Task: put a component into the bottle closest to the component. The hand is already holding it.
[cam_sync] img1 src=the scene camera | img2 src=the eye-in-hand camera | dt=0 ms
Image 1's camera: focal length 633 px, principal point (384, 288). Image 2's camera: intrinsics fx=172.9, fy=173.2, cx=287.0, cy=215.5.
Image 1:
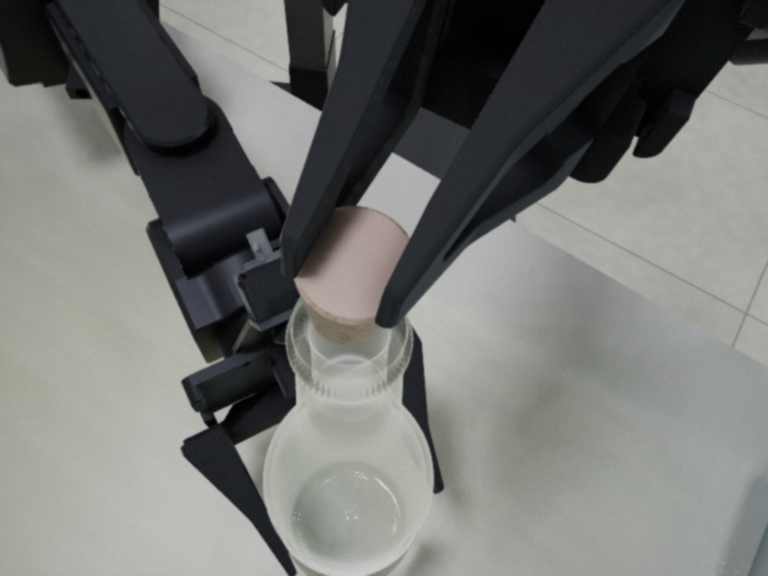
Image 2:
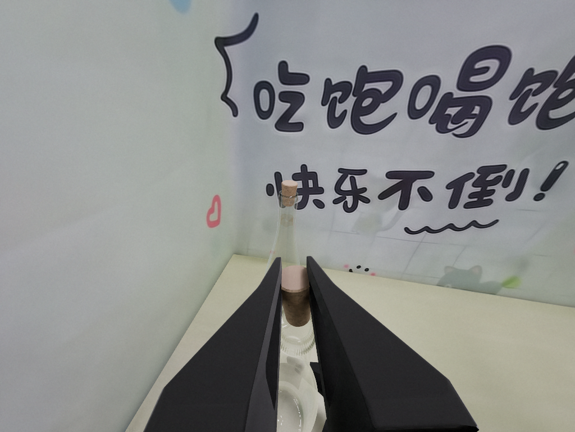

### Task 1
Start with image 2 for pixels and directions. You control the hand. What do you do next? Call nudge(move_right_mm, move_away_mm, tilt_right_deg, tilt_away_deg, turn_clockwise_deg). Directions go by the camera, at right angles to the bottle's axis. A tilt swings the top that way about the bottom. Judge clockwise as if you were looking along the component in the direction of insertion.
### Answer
nudge(-0.5, -0.5, 10, -7, 0)

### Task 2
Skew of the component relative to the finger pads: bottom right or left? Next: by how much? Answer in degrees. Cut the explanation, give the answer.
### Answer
3 degrees right
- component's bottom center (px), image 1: (346, 310)
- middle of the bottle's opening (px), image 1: (349, 321)
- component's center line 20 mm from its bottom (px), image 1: (351, 284)
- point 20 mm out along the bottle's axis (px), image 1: (349, 278)
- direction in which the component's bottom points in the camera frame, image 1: [-0.10, 0.30, 0.95]
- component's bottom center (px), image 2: (298, 315)
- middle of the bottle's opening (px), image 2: (296, 320)
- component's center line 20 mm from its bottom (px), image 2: (296, 293)
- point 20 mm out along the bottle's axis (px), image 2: (299, 303)
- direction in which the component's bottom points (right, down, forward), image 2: [0.09, 0.92, 0.38]
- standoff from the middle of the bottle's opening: 5.5 mm
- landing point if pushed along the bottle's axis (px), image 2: (297, 320)
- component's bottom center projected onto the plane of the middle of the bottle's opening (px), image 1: (346, 321)
